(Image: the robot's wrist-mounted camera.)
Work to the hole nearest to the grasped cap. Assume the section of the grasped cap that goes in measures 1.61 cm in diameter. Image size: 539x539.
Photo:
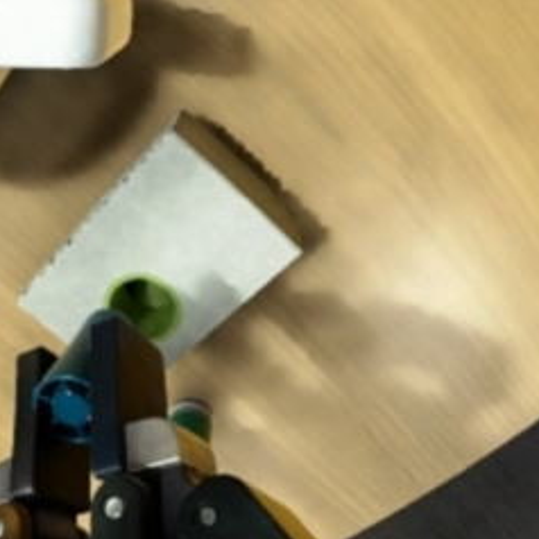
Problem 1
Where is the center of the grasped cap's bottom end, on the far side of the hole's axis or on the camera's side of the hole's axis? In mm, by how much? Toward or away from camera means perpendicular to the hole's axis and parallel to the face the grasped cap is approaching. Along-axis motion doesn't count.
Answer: Camera's side, 5.2 mm
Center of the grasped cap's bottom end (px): (109, 330)
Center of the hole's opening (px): (142, 309)
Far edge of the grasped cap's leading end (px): (101, 351)
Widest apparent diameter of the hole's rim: 69 px
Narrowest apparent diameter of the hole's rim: 59 px
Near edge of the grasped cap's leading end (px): (117, 309)
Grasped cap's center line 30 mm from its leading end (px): (78, 396)
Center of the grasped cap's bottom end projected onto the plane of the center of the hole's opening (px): (128, 288)
